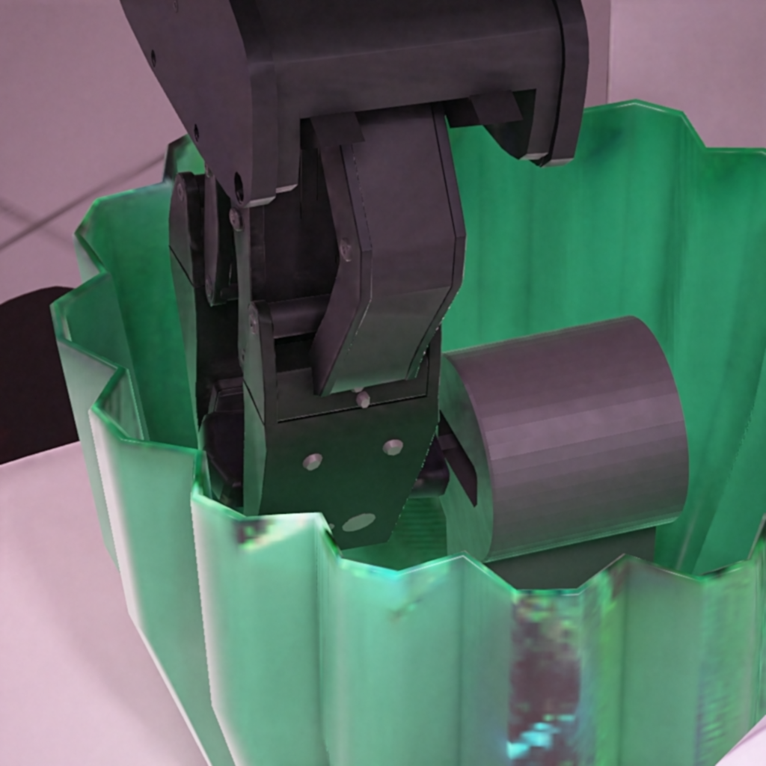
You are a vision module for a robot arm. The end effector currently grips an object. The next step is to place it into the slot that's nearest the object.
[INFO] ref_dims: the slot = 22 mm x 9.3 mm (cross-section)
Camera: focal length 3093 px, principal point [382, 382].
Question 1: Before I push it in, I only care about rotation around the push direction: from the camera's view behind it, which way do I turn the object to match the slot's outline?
Counterclockwise
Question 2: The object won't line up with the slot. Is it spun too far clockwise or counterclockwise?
It's spun 13° too far clockwise.
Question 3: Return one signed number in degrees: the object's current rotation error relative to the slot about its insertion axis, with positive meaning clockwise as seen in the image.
13
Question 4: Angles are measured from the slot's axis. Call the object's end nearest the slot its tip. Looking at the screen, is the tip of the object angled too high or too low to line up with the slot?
Too low
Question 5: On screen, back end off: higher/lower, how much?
Higher, 8°
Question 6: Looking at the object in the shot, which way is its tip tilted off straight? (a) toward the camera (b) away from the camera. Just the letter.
b
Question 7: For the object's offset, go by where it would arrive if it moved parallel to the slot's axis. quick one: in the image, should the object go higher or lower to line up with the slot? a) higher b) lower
b
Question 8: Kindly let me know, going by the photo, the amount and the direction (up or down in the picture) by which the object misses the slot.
Up, 2.5 mm
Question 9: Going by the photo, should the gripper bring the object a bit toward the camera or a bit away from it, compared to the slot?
A bit toward the camera, 3.8 mm.
